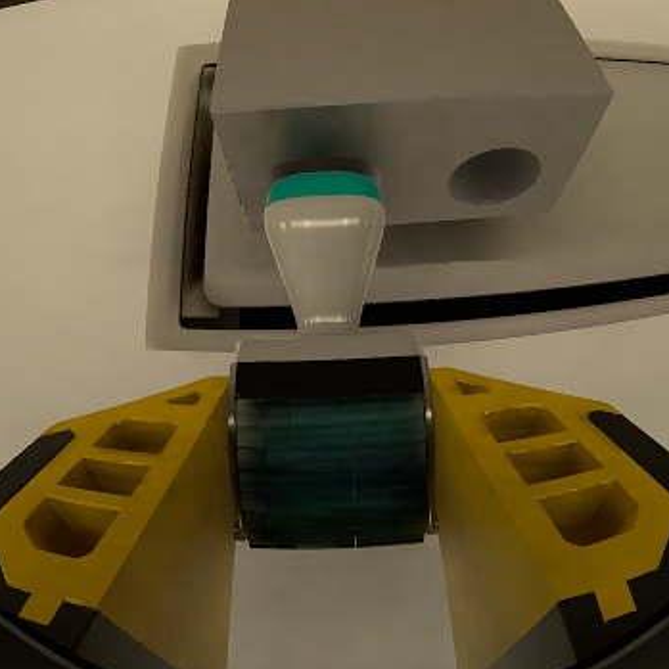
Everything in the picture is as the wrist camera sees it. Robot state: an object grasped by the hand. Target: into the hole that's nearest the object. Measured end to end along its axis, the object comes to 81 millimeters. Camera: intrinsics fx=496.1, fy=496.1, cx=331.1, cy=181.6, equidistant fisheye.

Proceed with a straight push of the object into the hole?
No. Swing the object's back end 3° closer to the camera, pivoting on its leading end. Shift the object 8 mm farther from the camera. Then guide it straight in.

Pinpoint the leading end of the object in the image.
(323, 188)

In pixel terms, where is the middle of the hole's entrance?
(323, 189)

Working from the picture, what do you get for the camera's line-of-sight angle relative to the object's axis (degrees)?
59°

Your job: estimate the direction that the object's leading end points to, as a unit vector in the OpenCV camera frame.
[-0.04, -0.85, 0.53]

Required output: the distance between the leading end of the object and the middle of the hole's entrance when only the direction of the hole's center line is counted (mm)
5 mm

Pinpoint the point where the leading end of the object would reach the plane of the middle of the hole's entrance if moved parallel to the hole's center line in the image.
(322, 170)

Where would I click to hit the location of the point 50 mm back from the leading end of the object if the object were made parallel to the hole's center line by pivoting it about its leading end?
(334, 399)

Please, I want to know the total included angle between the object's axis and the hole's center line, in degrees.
4°
